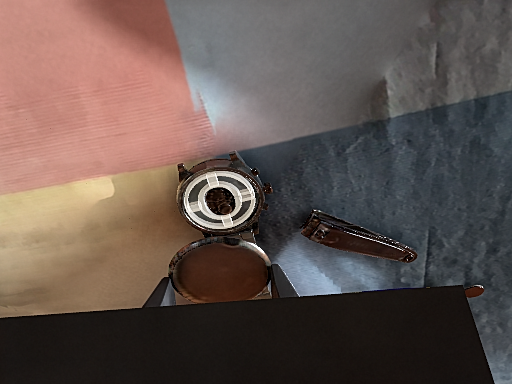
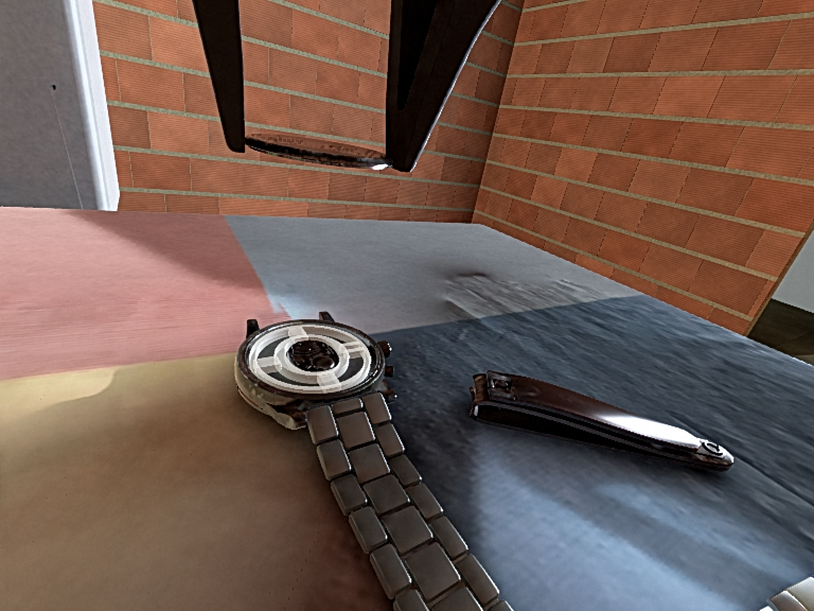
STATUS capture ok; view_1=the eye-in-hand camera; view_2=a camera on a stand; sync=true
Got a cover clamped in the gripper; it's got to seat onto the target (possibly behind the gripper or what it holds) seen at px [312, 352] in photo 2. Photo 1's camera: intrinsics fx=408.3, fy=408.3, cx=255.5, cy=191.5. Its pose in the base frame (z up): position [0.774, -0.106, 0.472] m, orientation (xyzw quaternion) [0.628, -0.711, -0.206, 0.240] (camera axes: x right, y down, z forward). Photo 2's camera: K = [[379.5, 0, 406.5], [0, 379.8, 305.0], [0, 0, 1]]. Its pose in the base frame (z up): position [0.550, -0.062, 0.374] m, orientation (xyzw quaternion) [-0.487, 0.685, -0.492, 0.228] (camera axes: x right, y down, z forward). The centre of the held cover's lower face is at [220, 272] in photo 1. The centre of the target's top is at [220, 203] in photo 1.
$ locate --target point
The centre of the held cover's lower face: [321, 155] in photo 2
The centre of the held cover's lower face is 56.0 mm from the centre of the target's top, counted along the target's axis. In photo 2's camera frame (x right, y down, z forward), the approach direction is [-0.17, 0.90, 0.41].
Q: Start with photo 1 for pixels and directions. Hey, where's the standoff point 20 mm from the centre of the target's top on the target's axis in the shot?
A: [220, 229]

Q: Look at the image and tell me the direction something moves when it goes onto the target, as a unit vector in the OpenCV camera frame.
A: [-0.08, -0.59, 0.80]

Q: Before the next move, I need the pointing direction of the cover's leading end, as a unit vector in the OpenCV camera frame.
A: [-0.07, -0.61, 0.79]

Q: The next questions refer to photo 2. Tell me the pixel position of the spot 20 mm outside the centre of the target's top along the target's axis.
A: [317, 293]

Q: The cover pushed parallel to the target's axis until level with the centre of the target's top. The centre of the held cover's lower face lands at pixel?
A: [309, 335]

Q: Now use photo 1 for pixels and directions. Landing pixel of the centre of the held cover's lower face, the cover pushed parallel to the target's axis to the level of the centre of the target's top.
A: [219, 186]

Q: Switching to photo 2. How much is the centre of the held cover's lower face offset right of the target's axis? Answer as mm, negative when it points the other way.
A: -1

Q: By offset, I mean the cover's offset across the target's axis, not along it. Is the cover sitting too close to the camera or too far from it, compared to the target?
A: Too far

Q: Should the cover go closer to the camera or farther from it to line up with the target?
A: Closer

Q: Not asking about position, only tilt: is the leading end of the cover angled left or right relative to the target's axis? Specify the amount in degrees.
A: 1 degree right

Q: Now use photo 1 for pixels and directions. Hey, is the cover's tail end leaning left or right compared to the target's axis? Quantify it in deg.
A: 1 degree left
